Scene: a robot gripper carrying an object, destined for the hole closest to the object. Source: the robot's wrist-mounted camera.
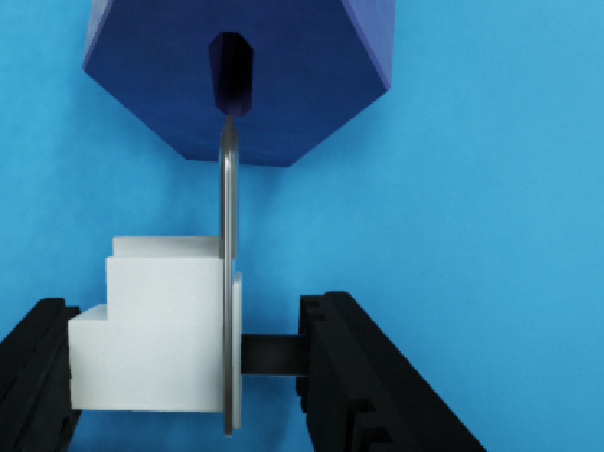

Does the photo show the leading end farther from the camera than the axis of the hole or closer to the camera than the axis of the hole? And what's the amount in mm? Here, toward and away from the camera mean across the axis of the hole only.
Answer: 2 mm farther
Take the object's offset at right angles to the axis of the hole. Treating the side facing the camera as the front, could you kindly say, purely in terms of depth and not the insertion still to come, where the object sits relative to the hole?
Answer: Behind it
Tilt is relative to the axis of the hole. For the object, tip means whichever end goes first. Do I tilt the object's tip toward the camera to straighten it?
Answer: No.
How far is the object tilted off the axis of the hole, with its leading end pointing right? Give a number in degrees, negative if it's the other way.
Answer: -6
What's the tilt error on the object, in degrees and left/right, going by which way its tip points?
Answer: 6° left
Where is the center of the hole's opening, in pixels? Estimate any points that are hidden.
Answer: [232, 81]
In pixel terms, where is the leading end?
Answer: [229, 117]
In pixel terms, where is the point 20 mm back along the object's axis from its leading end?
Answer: [230, 265]
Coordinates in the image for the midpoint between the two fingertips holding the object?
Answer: [196, 344]
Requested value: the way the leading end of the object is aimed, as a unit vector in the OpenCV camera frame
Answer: [0.00, -1.00, -0.09]
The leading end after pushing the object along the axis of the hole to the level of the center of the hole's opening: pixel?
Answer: [232, 90]
